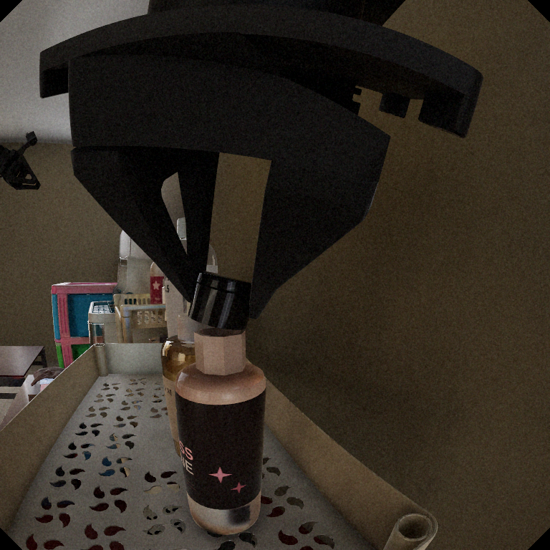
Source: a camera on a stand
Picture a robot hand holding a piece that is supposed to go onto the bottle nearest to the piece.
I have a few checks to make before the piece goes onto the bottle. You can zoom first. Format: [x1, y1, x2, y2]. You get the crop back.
[160, 260, 270, 370]
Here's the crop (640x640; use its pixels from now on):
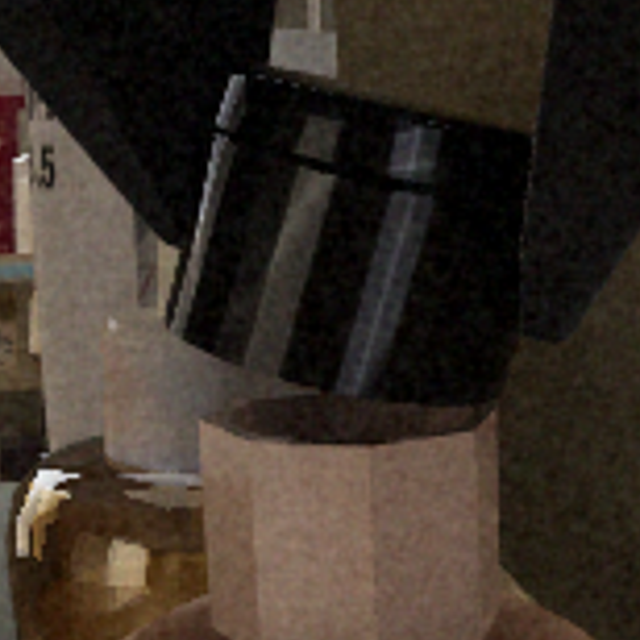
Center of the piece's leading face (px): [337, 351]
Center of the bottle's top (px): [348, 412]
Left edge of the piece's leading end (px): [164, 314]
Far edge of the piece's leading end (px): [338, 317]
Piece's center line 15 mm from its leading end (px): [377, 155]
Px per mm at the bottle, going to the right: 13.7
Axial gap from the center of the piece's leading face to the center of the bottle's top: 3.9 mm
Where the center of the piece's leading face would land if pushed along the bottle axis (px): [338, 401]

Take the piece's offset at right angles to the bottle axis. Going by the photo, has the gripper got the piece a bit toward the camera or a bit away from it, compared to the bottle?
A bit away from the camera, 4.0 mm.

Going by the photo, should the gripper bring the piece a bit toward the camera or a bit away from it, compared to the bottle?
A bit toward the camera, 4.0 mm.

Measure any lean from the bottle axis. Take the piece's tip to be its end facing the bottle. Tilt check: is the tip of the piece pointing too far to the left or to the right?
left

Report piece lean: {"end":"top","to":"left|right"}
{"end":"top","to":"right"}
